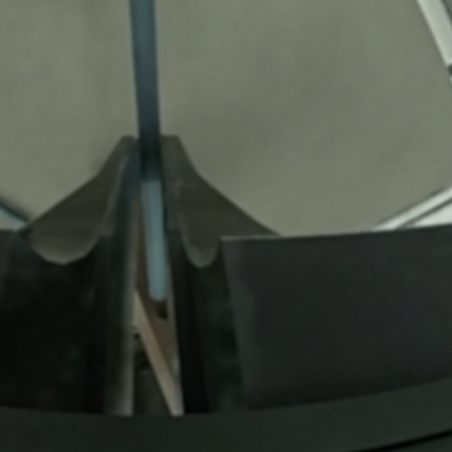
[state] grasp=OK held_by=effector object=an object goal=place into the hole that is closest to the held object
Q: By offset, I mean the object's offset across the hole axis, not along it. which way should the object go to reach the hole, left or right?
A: right
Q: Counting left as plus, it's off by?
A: 2 mm
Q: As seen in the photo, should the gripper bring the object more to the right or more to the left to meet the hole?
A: It should bring it more to the right.
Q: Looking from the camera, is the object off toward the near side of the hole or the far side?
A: Far side
